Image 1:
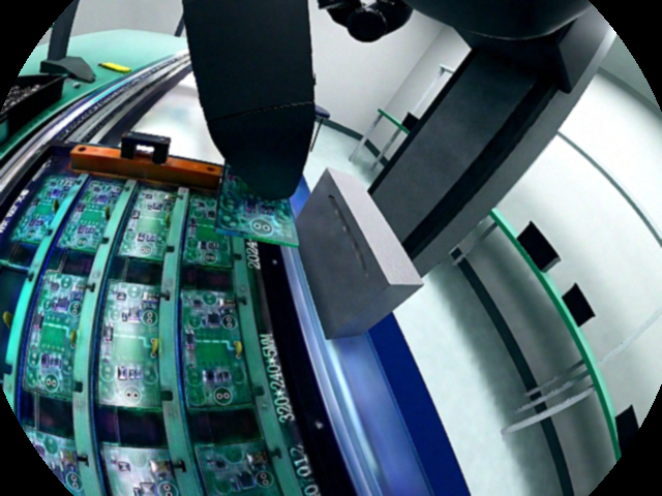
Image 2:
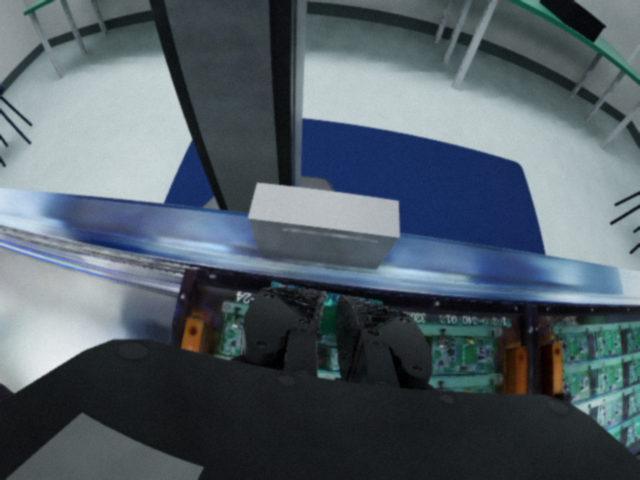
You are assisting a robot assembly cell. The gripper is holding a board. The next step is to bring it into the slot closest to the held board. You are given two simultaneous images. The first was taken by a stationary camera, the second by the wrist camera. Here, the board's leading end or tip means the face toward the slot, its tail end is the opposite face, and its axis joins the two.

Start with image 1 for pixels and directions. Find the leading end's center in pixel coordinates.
(288, 193)
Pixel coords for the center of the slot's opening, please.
(346, 228)
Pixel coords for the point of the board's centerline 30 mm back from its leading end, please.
(226, 176)
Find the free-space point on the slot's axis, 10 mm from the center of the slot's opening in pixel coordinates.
(333, 226)
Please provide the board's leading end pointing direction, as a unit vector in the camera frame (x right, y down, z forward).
[0.83, 0.17, 0.53]
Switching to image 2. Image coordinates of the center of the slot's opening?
(330, 234)
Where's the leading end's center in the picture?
(327, 291)
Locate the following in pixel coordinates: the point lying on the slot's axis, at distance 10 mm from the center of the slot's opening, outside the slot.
(329, 248)
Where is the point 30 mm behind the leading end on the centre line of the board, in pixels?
(318, 342)
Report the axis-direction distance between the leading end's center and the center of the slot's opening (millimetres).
44.9 mm
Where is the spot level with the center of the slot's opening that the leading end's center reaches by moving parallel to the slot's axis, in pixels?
(334, 224)
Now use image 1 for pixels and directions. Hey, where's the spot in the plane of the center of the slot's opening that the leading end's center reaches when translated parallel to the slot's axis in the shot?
(360, 211)
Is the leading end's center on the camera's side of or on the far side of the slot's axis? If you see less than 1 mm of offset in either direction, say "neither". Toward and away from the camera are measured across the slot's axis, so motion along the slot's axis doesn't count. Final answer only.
Camera's side
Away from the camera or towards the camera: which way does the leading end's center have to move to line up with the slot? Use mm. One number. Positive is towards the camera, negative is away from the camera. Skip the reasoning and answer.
-9.1
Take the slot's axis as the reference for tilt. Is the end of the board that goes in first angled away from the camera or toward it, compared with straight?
toward
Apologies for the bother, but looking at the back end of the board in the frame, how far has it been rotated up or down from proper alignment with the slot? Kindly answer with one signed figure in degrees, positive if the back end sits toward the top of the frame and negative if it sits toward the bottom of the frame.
+2.8°
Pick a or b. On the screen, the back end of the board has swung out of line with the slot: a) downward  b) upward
b
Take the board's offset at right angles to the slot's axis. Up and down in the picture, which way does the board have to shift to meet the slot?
Down
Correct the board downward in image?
Yes
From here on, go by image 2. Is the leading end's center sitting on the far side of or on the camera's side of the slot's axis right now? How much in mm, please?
Camera's side, 14.6 mm
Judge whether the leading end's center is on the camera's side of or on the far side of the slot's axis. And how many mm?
Camera's side, 14.6 mm
